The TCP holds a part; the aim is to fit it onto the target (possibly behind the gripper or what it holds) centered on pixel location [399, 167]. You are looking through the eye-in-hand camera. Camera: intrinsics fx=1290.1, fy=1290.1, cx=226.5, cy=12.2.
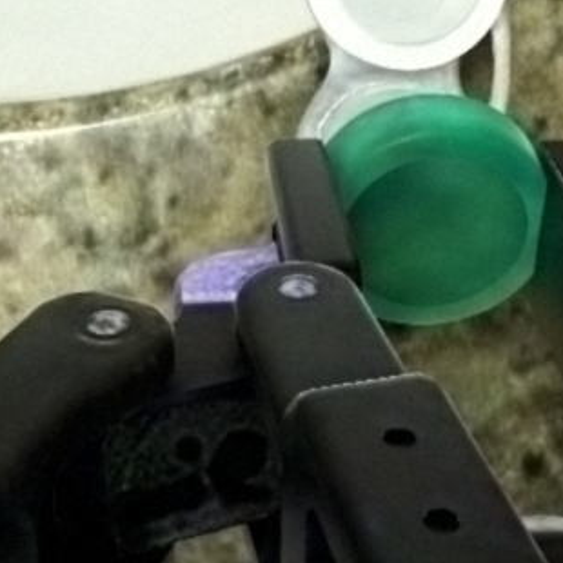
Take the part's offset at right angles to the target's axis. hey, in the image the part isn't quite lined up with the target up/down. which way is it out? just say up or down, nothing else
up
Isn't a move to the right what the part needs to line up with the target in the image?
Yes
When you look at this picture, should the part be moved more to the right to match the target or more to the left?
right
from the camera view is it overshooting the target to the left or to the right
to the left
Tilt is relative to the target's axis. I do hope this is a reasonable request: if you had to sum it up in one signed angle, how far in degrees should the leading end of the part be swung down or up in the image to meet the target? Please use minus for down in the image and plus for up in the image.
-28°
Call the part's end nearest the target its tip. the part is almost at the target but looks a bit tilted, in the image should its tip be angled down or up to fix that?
its tip should be angled down.
